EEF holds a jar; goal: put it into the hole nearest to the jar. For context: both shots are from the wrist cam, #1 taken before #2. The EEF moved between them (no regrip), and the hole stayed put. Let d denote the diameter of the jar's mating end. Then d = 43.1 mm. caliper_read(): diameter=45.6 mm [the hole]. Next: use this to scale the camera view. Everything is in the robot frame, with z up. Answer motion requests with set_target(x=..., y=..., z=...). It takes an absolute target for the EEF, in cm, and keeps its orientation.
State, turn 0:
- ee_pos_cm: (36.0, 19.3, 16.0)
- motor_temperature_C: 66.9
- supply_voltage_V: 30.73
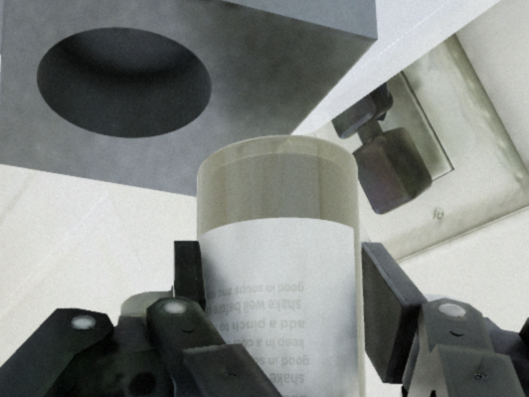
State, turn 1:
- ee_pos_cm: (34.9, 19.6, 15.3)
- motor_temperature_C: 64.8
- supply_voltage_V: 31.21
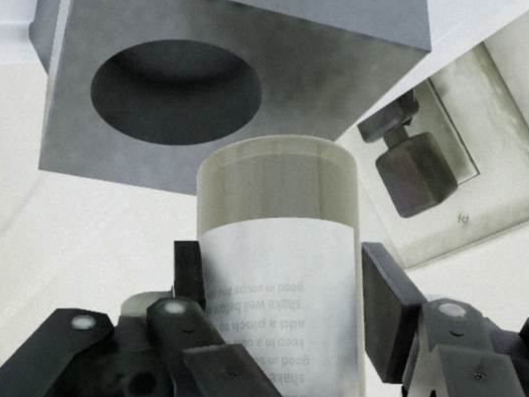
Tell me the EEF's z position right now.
15.3 cm

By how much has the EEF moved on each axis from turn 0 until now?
(-1.1, 0.3, -0.7)

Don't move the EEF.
set_target(x=34.9, y=19.6, z=15.3)
